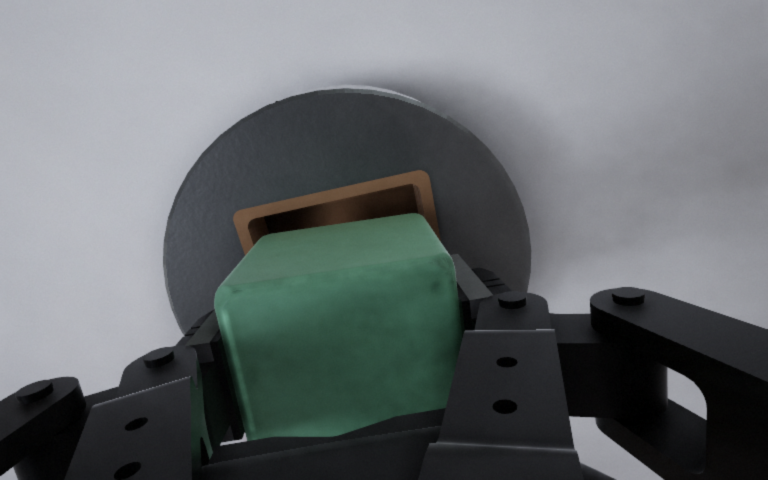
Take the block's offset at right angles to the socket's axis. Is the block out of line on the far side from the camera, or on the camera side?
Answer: On the far side from the camera, 3.3 mm.

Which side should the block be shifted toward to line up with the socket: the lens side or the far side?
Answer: the lens side

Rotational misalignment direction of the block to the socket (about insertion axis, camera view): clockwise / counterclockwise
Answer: clockwise

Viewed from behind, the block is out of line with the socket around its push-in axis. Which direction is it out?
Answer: Clockwise

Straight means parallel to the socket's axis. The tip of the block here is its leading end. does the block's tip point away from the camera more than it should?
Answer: yes

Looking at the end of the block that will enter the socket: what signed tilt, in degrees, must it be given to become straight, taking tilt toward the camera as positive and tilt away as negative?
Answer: 5.9°
